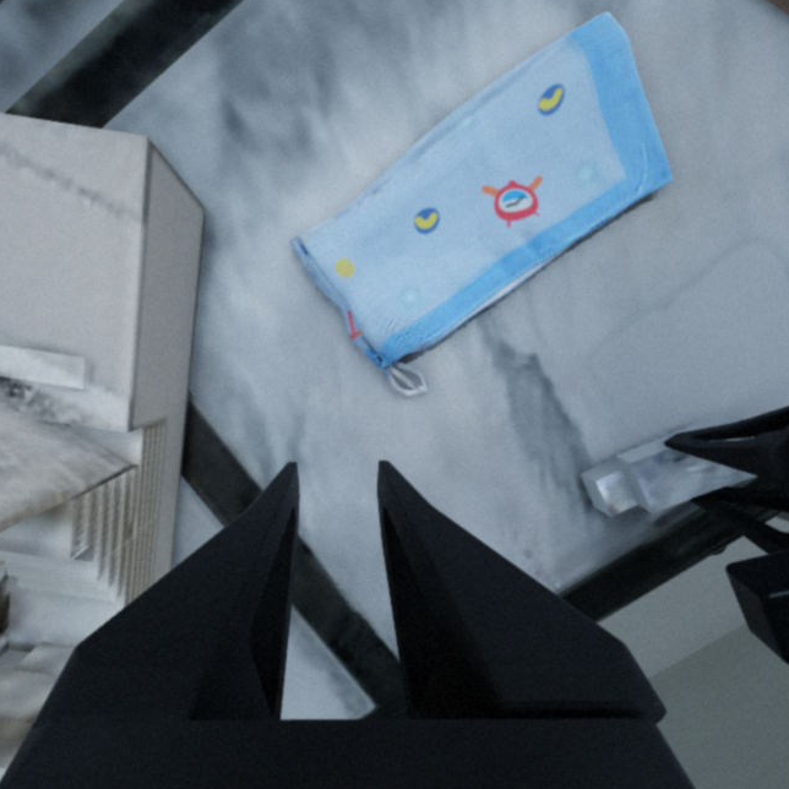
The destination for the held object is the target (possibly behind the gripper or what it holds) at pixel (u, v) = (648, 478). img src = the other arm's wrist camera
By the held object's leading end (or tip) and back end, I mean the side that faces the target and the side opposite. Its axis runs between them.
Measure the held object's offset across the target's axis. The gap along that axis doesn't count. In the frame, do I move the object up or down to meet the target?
down
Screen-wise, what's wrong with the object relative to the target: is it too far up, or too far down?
It's too far up on the screen.
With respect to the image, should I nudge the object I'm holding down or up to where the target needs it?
down
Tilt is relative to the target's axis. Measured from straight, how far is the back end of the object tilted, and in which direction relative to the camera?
5°, toward the camera
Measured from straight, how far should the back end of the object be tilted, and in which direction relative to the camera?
5°, away from the camera
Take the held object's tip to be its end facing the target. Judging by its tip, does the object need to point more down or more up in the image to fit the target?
down
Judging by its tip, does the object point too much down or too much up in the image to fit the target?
up
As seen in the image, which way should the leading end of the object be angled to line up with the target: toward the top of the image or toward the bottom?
bottom
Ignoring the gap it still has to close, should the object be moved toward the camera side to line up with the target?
Yes
